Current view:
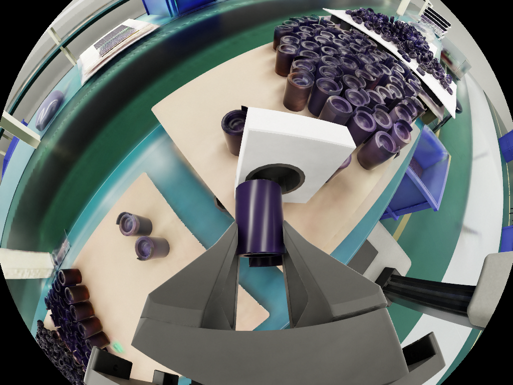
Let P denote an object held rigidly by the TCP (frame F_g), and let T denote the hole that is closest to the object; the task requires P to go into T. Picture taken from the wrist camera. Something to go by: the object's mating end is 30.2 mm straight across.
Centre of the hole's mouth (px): [275, 181]
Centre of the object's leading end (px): [258, 189]
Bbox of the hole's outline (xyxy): [249, 166, 300, 193]
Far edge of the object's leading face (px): [259, 198]
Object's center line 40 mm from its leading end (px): [260, 250]
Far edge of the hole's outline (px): [275, 193]
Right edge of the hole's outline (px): [300, 180]
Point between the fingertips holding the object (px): [259, 228]
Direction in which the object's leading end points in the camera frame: [-0.03, -0.91, 0.42]
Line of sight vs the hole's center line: 59°
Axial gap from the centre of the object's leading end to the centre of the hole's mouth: 3.8 mm
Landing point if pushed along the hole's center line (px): [258, 184]
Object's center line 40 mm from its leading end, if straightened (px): [260, 249]
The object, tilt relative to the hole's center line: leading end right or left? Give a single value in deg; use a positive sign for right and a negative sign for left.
0
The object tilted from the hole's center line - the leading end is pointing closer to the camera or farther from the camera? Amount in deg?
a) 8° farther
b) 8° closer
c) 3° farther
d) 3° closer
d
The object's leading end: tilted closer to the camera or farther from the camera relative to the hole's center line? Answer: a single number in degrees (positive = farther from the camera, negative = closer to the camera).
-3
